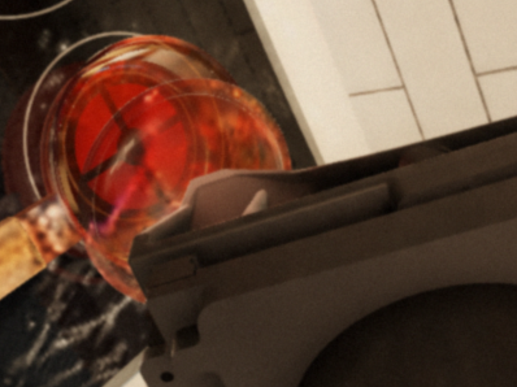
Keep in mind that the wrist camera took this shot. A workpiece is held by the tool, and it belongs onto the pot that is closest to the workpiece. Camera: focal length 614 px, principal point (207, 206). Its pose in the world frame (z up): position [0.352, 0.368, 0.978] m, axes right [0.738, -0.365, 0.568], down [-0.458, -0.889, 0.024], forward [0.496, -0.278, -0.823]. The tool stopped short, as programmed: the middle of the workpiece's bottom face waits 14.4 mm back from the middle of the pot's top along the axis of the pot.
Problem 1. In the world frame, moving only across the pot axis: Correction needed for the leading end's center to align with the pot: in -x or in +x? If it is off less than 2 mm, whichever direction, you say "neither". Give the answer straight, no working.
+x
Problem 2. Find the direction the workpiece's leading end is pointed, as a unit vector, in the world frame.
[0.20, 0.16, -0.97]
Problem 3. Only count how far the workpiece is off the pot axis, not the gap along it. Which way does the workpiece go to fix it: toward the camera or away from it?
Toward the camera, 2 mm.
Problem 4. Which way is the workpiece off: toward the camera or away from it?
Away from the camera, 2 mm.
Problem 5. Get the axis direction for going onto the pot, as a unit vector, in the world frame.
[0.00, 0.00, -1.00]
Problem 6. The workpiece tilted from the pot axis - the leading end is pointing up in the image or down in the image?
Up
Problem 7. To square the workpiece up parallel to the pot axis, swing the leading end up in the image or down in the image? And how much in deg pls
Down, 13 degrees
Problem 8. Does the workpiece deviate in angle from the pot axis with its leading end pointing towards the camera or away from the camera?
Away
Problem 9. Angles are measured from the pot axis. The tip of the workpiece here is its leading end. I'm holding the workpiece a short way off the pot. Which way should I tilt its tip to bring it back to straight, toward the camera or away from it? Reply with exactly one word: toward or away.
toward
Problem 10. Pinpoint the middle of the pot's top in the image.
(165, 155)
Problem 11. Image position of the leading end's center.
(191, 196)
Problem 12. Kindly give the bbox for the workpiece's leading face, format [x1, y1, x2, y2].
[77, 78, 289, 305]
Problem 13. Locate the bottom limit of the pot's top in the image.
(169, 268)
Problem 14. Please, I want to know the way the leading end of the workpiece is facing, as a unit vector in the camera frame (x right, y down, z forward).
[-0.46, -0.26, 0.85]
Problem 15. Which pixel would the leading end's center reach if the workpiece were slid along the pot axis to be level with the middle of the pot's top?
(170, 196)
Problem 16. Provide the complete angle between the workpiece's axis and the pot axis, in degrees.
15 degrees
